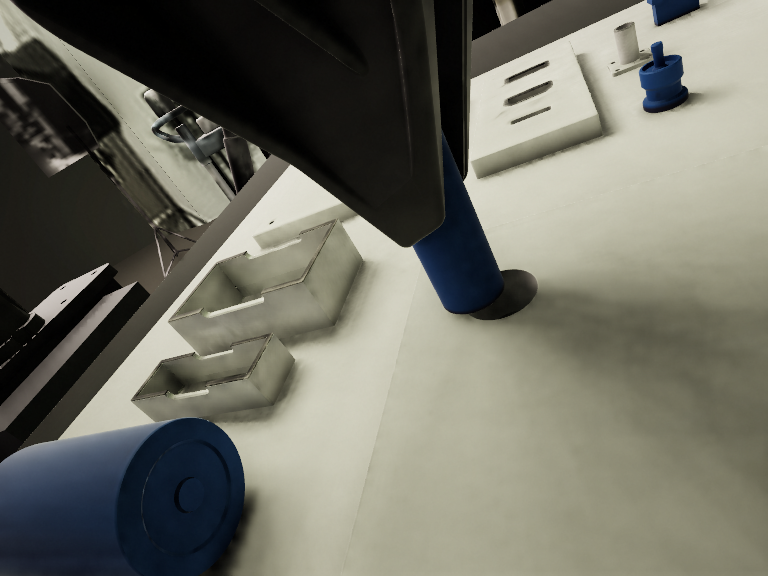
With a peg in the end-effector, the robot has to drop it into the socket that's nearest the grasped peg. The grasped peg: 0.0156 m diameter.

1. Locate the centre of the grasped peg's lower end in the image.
(473, 293)
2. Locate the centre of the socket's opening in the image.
(499, 293)
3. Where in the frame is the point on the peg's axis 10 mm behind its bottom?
(458, 261)
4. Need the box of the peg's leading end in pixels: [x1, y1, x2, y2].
[443, 272, 505, 315]
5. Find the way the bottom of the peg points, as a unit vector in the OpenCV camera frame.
[0.44, 0.75, 0.49]
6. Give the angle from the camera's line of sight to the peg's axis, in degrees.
55
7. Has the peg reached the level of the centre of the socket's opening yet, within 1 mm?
Yes
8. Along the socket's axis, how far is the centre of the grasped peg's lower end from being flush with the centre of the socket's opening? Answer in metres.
0.000 m
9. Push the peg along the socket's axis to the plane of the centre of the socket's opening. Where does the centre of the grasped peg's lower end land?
(473, 294)
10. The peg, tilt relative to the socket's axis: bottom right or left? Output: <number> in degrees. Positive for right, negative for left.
-1
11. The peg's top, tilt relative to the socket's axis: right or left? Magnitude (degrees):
1 degree right
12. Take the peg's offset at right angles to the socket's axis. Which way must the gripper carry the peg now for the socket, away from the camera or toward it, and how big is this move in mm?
Toward the camera, 4 mm.
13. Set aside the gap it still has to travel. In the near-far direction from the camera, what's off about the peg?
It's too far from the camera.
